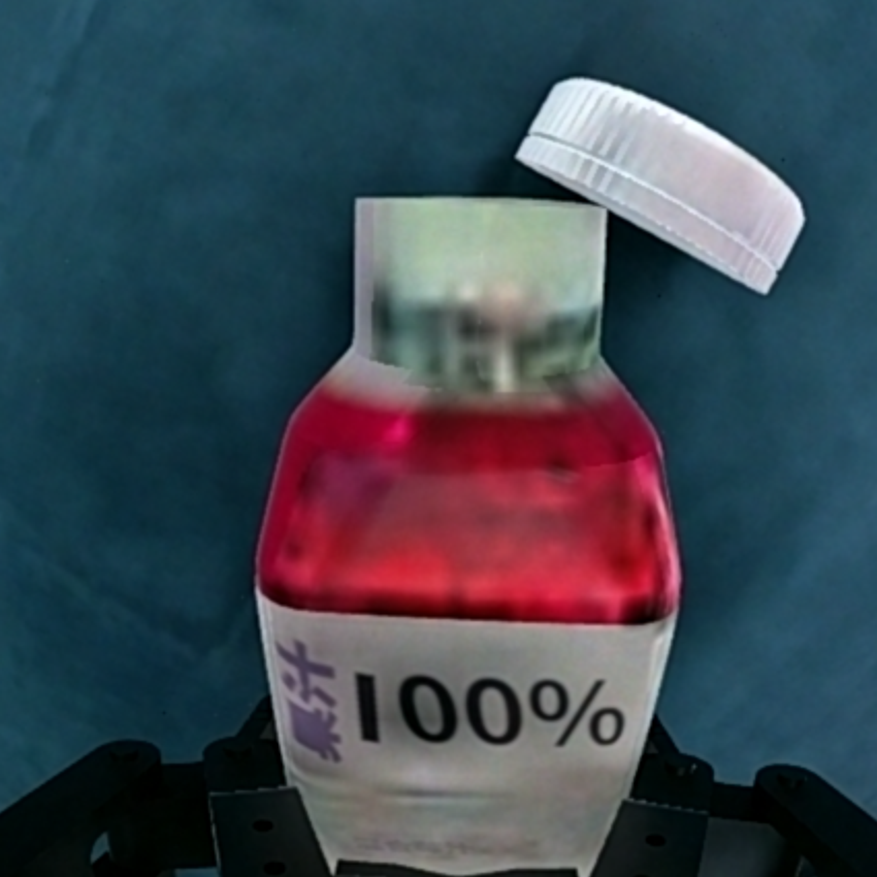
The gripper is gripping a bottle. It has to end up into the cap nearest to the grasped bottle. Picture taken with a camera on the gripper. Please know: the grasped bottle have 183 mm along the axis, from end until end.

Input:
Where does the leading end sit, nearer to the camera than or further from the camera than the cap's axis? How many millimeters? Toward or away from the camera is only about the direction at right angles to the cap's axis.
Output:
Unclear from this view: somewhere between 12 mm nearer and 0 mm. A closer look or another angle would help.
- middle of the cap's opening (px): [643, 220]
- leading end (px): [481, 197]
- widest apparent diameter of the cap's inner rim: 252 px
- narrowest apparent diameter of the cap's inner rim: 12 px
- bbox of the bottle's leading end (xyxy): [357, 193, 605, 207]
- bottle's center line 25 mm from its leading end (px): [474, 372]
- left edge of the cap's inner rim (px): [530, 161]
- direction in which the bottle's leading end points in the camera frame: [0.02, -0.87, -0.49]
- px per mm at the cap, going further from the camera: 0.8
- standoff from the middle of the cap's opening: 8 mm
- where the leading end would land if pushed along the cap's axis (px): [506, 148]
